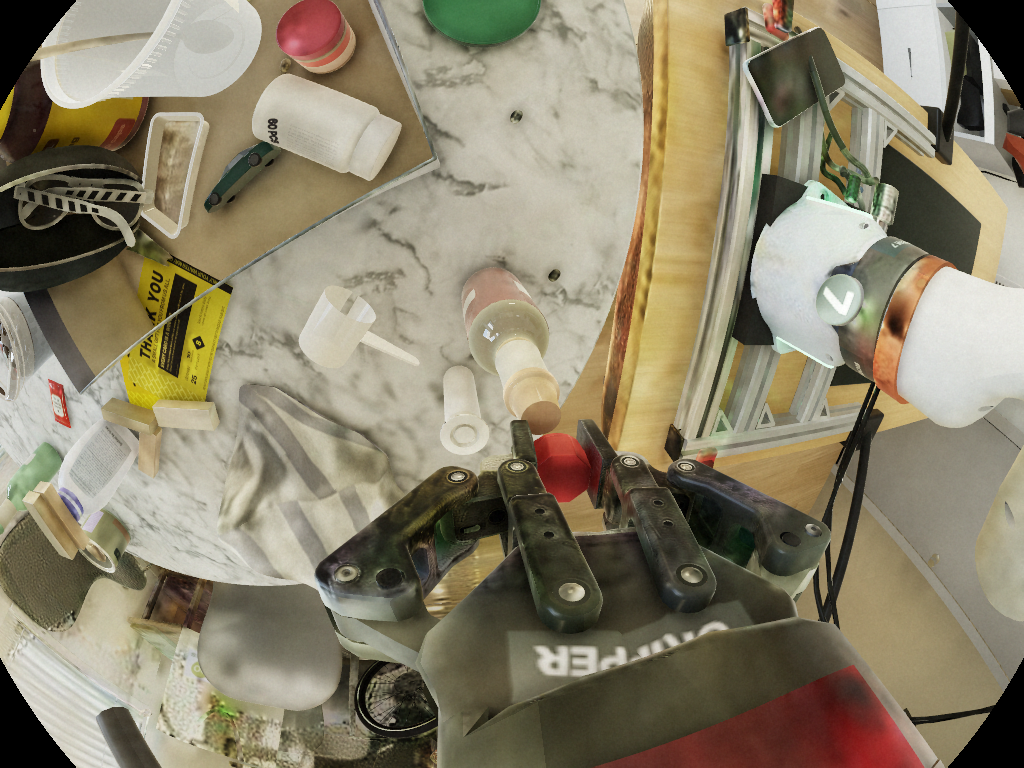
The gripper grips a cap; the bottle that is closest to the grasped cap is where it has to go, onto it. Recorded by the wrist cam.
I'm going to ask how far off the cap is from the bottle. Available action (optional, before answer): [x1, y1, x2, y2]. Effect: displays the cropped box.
[480, 360, 620, 500]
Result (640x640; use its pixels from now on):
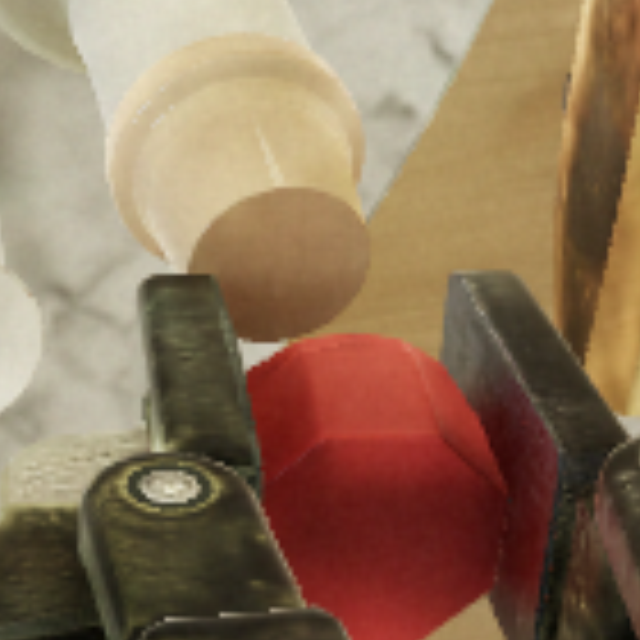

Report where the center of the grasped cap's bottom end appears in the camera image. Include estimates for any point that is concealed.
(339, 445)

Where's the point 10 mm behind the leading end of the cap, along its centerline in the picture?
(358, 514)

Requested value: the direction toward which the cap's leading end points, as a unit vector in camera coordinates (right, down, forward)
[-0.08, -0.43, 0.90]

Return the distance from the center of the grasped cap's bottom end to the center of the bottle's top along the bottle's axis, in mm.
16.5

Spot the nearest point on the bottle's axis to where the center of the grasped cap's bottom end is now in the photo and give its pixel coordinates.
(323, 375)

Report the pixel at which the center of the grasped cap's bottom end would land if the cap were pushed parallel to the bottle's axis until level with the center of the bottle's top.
(296, 336)

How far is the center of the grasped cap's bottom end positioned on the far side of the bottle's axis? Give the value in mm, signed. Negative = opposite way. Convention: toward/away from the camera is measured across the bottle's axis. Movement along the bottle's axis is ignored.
8.3

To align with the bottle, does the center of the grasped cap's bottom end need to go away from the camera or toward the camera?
toward

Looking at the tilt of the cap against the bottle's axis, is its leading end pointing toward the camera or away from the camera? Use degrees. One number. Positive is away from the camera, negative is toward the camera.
5.7

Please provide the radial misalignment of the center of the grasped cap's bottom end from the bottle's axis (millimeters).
8.3
